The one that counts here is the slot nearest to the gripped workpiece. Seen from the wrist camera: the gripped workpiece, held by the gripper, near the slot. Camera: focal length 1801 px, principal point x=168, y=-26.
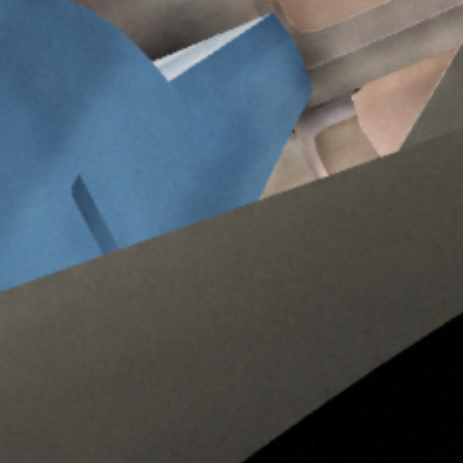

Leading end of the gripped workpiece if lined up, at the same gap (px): x=398, y=163
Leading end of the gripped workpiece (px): x=389, y=171

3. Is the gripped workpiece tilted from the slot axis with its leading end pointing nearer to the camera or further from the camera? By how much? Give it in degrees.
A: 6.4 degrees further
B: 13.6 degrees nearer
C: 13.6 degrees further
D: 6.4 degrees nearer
A

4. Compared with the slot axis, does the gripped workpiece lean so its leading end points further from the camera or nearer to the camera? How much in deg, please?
Further, 6.4 degrees
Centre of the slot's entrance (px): x=117, y=263
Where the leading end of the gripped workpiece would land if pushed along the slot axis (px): x=104, y=272
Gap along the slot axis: 22.8 mm

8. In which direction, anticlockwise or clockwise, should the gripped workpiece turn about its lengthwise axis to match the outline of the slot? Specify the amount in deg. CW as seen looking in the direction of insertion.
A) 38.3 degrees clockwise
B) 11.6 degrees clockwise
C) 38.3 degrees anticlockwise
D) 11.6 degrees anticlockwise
B

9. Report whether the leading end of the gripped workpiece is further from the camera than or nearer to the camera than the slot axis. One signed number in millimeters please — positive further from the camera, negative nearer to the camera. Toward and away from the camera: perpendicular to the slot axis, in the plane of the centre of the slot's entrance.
-2.0

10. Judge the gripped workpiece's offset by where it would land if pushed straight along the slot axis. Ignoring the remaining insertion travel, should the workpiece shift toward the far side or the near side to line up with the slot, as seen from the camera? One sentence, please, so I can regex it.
It should shift toward the far side.
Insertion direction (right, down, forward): [-0.82, 0.36, 0.44]
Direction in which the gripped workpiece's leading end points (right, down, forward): [-0.77, 0.35, 0.54]
